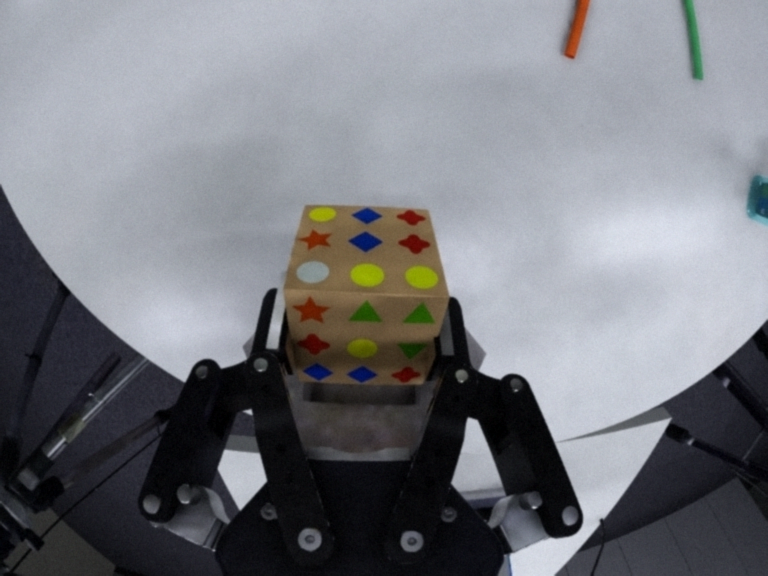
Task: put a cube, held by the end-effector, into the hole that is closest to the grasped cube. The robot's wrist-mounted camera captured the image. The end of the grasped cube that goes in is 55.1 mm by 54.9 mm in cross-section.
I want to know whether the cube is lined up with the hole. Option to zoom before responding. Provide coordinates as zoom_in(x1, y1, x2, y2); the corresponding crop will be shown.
zoom_in(190, 180, 490, 480)
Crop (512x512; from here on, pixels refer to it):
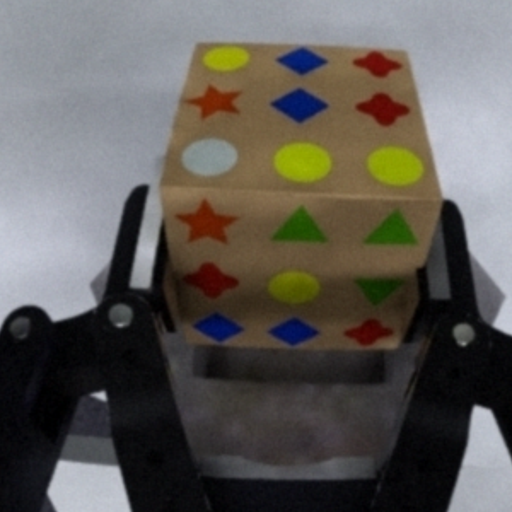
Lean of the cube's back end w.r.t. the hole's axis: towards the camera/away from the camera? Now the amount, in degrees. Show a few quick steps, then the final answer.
Leading end at [295, 267]
50 mm back along its center line: [298, 122]
If it were straight, that would be at [295, 141]
The difference has a component of 19.5 px away from the camera
At about 3.3 px/mm, that's 19.5 / 3.3 = 5.9 mm
Its back end leans asin(5.9 / 50) = 7° that way, so its leading end points towards the camera
Answer: away, 7°
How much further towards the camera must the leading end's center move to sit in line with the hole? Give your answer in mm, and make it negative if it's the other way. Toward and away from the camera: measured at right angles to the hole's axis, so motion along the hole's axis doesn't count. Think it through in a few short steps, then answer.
Leading end at [295, 267], hole at [296, 293]
Gap along the axis ≈ 13.3 mm
Pushed straight in, it lands at [295, 291]
Its miss has a component of 2.0 px away from the camera
Scale that way ≈ 2.95 px/mm
Offset = 2.0 / 2.95 = 0.7 mm
Answer: 0.7
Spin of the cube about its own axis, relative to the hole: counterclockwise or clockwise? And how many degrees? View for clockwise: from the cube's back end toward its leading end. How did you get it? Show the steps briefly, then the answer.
Across its leading end, its midline runs from [198, 265] to [392, 268]
Matched to the hole, that would run from [198, 263] to [392, 270]
So it's rolled about 1° counterclockwise
Answer: counterclockwise, 1°
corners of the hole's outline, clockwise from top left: [212, 213], [386, 219], [396, 384], [190, 378]
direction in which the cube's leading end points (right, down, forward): [-0.05, 0.73, 0.69]
